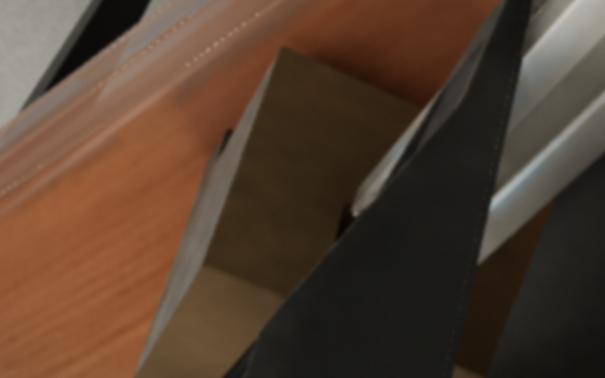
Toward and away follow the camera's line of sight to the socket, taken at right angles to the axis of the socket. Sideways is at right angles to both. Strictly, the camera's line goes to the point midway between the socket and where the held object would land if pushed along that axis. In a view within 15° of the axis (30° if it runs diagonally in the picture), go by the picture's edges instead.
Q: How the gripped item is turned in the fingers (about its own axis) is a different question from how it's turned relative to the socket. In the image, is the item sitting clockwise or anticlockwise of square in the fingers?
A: clockwise
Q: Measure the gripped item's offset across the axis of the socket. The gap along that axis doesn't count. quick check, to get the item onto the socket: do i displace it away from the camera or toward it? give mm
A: away from the camera, 3.0 mm
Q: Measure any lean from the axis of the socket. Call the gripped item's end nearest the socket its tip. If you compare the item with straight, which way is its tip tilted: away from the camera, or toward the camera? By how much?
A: Away from the camera, 6.4 degrees
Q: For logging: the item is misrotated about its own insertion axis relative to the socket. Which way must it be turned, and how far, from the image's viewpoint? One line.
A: counterclockwise 2.5 degrees
